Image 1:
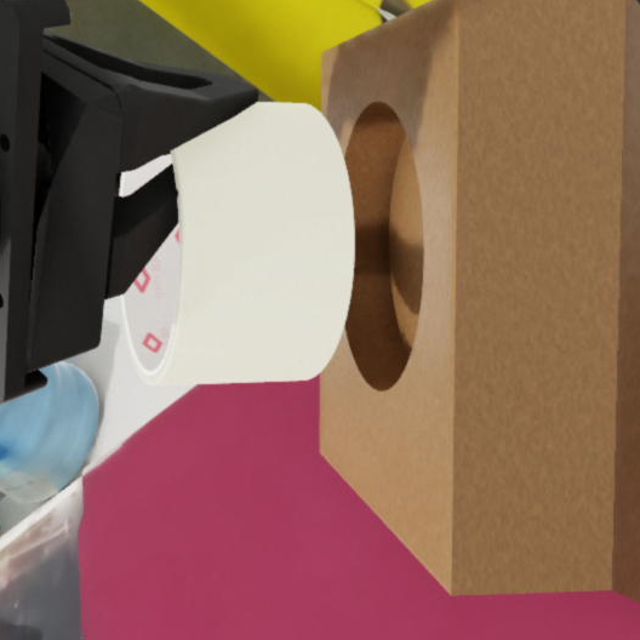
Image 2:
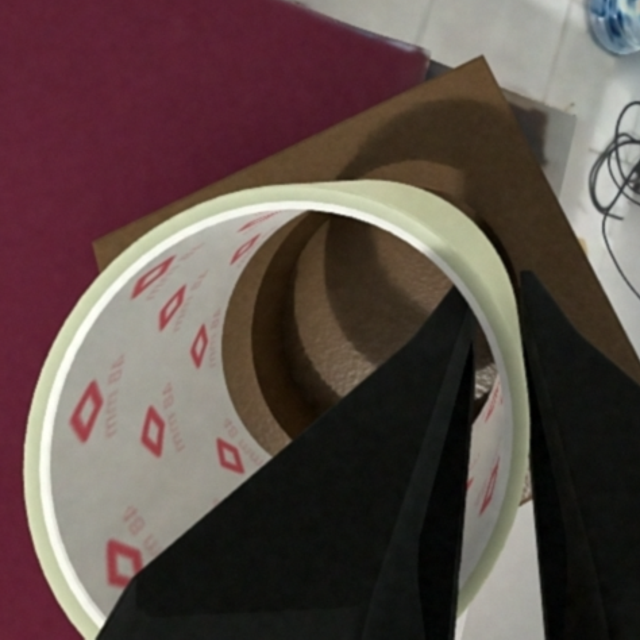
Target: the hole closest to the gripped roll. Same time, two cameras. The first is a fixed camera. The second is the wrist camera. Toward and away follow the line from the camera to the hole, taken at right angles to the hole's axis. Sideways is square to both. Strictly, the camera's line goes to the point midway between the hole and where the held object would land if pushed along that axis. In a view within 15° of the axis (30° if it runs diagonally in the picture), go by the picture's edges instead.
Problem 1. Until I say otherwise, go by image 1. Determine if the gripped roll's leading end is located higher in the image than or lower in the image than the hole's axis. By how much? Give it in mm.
Higher, 2 mm
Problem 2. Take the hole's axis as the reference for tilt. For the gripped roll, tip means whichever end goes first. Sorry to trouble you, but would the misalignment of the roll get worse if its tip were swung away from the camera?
Yes
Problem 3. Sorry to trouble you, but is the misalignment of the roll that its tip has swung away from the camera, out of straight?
Yes
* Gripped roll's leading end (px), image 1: [297, 241]
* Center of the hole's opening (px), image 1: [374, 246]
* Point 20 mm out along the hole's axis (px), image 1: [310, 246]
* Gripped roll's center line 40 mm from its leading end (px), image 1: [171, 242]
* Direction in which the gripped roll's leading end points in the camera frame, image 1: [0.98, 0.00, 0.22]
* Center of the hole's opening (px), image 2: [385, 318]
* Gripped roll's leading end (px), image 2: [364, 335]
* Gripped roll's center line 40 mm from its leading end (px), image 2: [301, 411]
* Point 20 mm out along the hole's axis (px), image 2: [363, 331]
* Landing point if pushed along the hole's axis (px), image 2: [391, 319]
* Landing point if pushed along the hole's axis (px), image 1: [375, 241]
